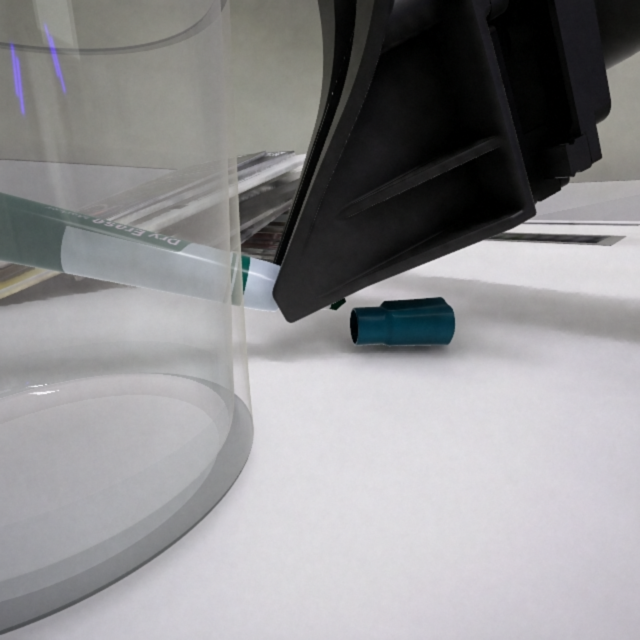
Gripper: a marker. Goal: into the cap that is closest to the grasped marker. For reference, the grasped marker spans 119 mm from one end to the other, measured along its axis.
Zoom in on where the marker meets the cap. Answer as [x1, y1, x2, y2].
[290, 220, 430, 360]
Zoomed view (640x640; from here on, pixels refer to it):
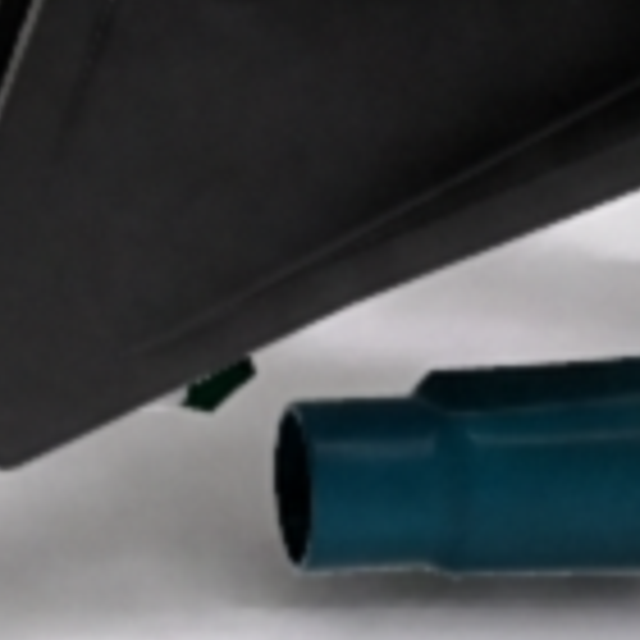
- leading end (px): (246, 377)
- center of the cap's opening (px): (292, 488)
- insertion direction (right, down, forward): [0.99, -0.05, 0.14]
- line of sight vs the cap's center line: 77.0°
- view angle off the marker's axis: 71.0°
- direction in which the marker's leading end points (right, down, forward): [0.94, 0.20, 0.28]
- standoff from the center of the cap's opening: 4 mm
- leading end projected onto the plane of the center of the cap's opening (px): (293, 375)

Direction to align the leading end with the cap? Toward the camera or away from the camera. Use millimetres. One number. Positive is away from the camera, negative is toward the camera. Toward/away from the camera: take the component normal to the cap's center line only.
2

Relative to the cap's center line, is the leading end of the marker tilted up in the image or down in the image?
down

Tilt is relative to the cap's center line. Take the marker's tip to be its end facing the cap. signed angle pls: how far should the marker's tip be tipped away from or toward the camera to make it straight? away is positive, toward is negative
-8.3°
